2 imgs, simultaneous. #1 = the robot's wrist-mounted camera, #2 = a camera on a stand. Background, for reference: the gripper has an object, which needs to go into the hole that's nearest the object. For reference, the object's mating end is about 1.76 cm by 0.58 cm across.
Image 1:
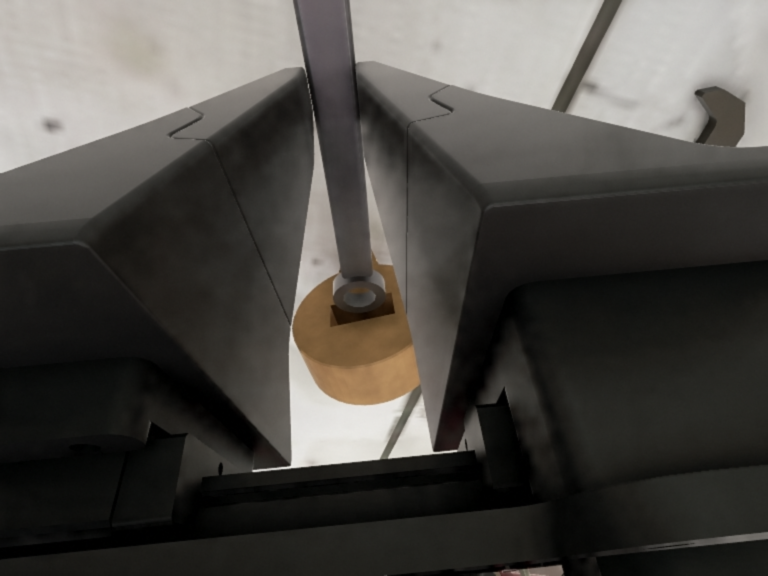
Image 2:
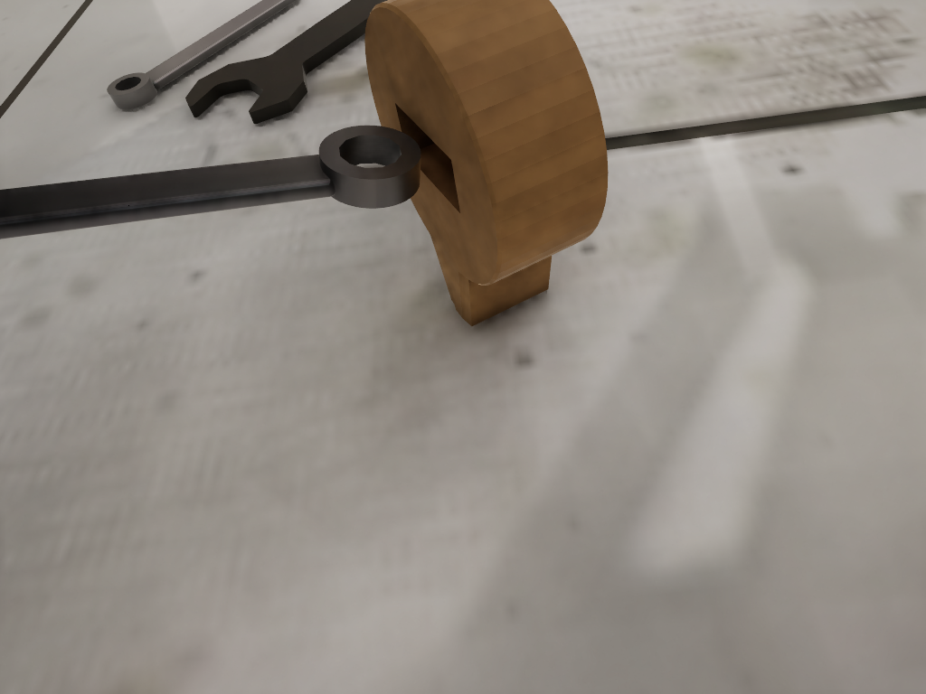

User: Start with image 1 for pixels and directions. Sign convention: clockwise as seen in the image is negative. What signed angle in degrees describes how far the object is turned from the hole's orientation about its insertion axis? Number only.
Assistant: -3

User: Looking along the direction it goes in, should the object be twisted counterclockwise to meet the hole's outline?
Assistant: Yes.

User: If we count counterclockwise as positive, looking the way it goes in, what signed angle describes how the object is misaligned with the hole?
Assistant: -3°

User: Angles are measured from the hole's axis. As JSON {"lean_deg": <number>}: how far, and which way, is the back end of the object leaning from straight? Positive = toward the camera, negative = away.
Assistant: {"lean_deg": 13}

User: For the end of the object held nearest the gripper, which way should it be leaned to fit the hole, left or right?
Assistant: left

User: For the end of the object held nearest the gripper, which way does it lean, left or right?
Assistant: right

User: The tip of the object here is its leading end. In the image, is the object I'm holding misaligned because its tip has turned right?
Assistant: No
